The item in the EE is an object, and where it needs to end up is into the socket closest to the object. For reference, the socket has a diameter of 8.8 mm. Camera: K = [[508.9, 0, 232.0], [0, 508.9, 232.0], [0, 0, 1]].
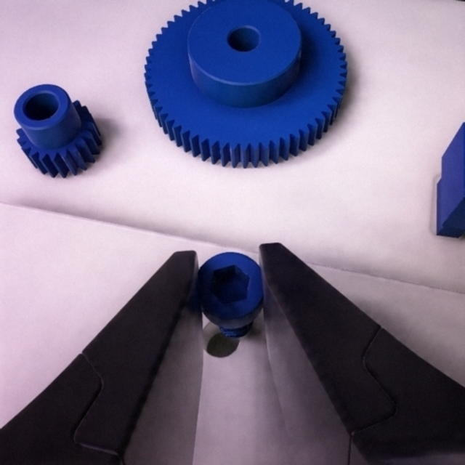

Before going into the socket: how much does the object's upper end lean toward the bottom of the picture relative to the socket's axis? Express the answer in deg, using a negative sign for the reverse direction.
1
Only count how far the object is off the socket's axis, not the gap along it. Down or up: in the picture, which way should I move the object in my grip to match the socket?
down
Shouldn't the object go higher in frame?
No
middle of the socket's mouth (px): (220, 337)
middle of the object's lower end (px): (235, 320)
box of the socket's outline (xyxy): [201, 318, 239, 357]
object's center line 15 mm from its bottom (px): (232, 303)
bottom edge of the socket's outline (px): (220, 357)
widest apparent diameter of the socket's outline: 39 px
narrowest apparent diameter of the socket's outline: 37 px
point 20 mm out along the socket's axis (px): (214, 315)
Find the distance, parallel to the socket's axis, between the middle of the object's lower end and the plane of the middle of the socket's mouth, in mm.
Unclear when looking along the axis: about 1 to 14 mm. A side view would help.
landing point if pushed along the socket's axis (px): (235, 324)
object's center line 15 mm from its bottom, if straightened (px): (232, 302)
